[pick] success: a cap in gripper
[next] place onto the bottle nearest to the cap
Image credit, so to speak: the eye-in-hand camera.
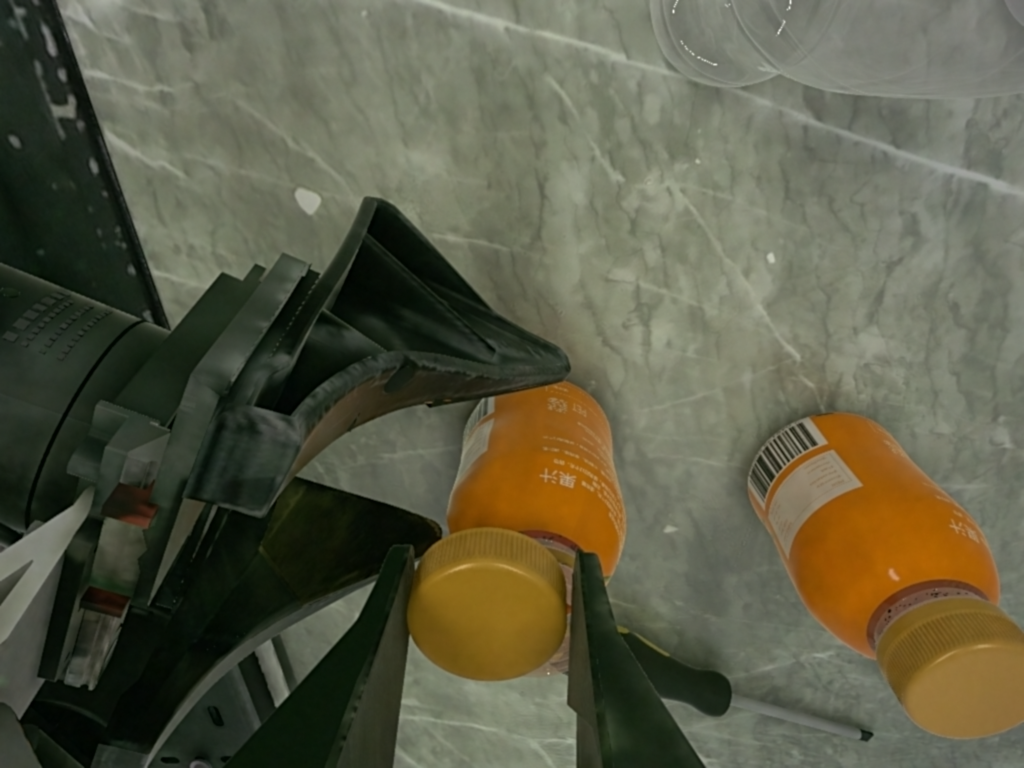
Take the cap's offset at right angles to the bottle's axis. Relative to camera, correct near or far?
Far

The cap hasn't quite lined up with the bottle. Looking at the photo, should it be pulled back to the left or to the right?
It should be pulled back to the right.

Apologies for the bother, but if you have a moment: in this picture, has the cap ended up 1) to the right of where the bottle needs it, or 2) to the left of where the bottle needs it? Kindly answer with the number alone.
2

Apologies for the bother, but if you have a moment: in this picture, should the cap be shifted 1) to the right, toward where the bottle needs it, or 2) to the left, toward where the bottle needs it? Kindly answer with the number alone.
1
